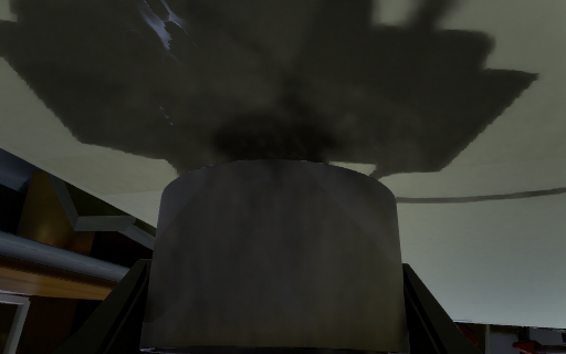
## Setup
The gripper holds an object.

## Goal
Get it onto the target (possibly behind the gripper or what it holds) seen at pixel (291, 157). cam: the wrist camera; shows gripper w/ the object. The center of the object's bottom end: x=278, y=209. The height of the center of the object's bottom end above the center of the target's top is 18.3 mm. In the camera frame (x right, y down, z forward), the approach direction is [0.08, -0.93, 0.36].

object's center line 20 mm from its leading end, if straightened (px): x=274, y=265
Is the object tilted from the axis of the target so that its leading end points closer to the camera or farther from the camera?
farther
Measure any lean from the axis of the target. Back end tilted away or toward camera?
toward
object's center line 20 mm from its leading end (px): x=277, y=265
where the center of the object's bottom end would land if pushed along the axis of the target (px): x=282, y=163
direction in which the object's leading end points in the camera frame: [0.02, -0.91, 0.41]
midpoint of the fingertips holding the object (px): x=276, y=278
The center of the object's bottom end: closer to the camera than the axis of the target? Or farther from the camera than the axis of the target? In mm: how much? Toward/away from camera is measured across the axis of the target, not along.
6.0 mm farther
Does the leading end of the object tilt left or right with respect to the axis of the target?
left
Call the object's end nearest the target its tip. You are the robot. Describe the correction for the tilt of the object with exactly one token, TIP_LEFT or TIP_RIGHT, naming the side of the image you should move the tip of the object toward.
TIP_RIGHT
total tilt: 5°
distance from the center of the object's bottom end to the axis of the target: 6.7 mm
